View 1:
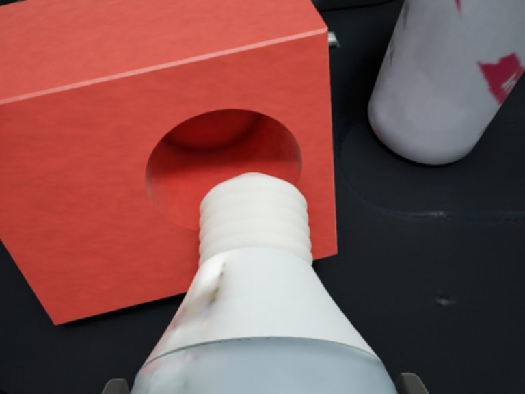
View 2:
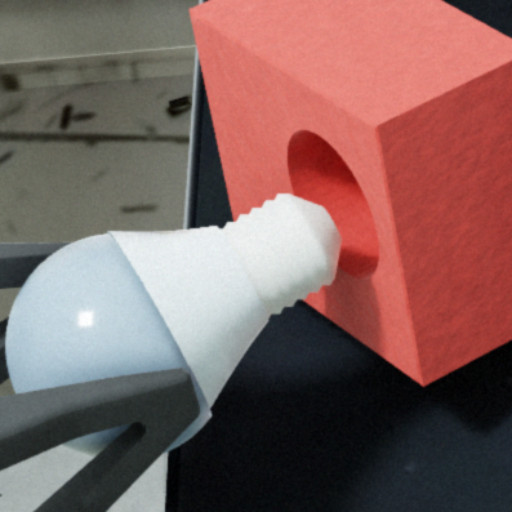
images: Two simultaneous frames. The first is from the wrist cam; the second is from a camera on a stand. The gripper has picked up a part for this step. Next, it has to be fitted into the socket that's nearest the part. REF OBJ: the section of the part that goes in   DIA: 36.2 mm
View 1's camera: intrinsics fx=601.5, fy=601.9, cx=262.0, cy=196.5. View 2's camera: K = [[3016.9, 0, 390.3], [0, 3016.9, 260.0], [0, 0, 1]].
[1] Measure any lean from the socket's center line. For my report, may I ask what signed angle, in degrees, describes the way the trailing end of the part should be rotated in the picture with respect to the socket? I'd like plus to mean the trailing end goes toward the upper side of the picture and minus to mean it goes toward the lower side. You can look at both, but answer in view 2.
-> +3.0°
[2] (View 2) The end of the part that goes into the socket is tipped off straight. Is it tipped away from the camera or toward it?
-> toward
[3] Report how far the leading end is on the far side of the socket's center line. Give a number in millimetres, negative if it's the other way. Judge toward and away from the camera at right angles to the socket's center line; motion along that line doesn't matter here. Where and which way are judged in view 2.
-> -4.4
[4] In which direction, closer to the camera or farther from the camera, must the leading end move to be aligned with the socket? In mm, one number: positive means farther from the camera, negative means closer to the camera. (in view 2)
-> 4.4
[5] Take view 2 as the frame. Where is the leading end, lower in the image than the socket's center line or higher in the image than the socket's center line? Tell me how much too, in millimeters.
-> Lower, 4.1 mm
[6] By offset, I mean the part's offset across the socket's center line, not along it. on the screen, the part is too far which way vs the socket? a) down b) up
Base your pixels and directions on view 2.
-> a
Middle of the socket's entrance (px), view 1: (225, 176)
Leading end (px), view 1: (252, 184)
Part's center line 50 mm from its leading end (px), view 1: (261, 386)
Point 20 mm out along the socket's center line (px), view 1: (240, 232)
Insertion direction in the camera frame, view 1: [-0.22, -0.67, 0.71]
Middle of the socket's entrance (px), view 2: (332, 204)
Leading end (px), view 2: (331, 223)
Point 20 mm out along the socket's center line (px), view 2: (265, 237)
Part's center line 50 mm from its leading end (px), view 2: (155, 323)
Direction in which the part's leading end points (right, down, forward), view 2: [0.86, -0.49, 0.14]
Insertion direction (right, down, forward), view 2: [0.81, -0.41, 0.41]
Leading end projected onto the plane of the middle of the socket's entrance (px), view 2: (346, 216)
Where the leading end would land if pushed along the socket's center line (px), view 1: (248, 173)
